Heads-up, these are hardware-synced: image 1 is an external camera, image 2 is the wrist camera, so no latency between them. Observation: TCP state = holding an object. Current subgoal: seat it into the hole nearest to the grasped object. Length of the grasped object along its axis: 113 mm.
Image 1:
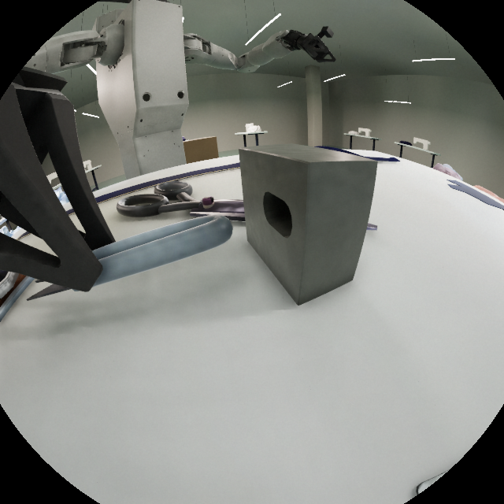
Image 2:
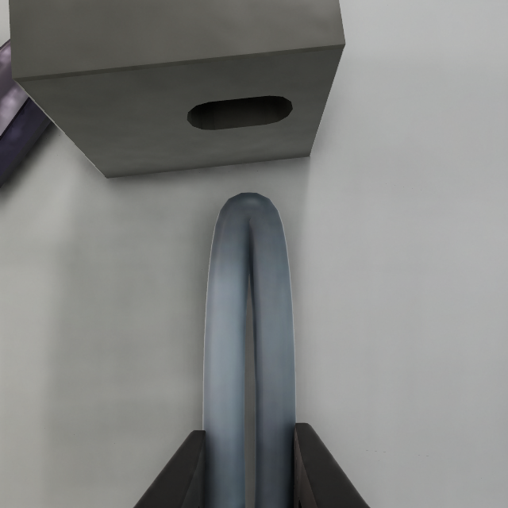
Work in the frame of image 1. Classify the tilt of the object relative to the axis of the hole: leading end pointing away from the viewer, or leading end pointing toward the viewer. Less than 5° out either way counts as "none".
Toward
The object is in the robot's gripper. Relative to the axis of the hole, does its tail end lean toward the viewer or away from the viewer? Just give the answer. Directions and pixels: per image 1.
Away
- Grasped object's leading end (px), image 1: [232, 225]
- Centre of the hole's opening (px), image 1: [276, 213]
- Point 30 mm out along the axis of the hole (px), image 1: [202, 231]
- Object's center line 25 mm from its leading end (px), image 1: [168, 243]
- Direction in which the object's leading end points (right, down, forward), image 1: [0.95, -0.27, 0.15]
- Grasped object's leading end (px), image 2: [248, 192]
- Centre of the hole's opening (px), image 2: [240, 113]
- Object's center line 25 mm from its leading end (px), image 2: [249, 304]
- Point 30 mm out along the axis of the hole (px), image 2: [254, 241]
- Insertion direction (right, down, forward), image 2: [-0.11, -0.98, 0.16]
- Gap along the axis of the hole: 19 mm
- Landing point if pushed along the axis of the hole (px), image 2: [239, 114]
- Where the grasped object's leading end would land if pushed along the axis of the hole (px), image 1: [276, 215]
